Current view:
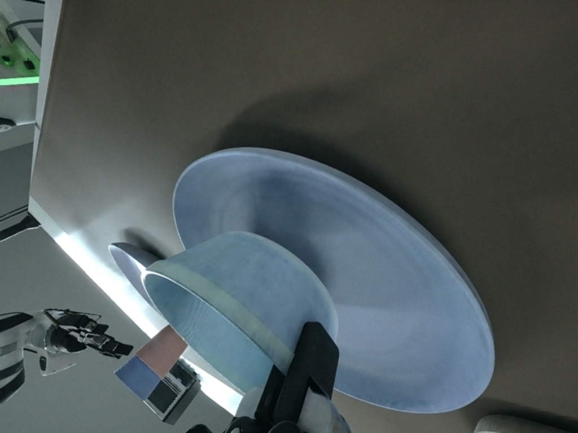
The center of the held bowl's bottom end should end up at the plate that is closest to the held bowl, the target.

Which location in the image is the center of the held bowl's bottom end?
[273, 285]
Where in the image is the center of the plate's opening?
[289, 302]
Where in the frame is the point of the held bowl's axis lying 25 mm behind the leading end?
[250, 315]
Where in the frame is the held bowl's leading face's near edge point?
[293, 251]
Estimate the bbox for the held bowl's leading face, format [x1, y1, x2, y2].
[221, 230, 336, 332]
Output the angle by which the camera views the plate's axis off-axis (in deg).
64
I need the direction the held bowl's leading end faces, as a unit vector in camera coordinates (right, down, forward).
[0.52, -0.55, 0.65]
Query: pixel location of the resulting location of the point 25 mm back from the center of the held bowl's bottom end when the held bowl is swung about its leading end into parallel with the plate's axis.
[250, 315]
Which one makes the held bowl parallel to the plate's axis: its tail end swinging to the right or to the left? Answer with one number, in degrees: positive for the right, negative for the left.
0
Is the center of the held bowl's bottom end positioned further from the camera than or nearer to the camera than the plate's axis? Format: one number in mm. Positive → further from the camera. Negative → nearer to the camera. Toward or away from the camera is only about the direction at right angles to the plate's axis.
-10.6
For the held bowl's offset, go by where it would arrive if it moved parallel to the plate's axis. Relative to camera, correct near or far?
Far
